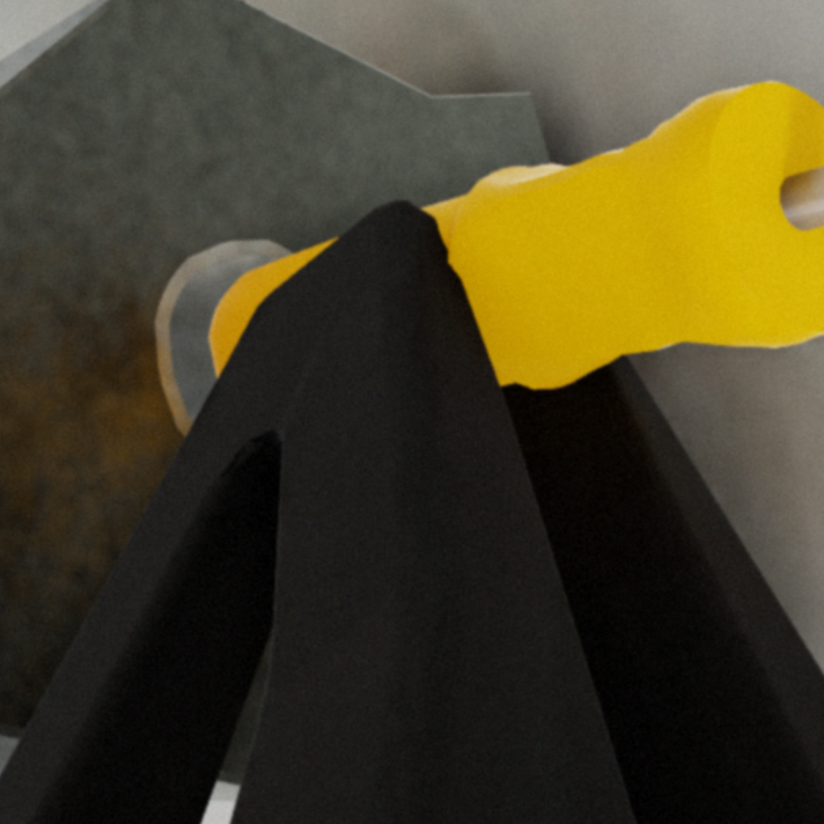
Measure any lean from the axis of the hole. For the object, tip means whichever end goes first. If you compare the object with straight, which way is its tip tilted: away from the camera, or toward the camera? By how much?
Away from the camera, 4 degrees
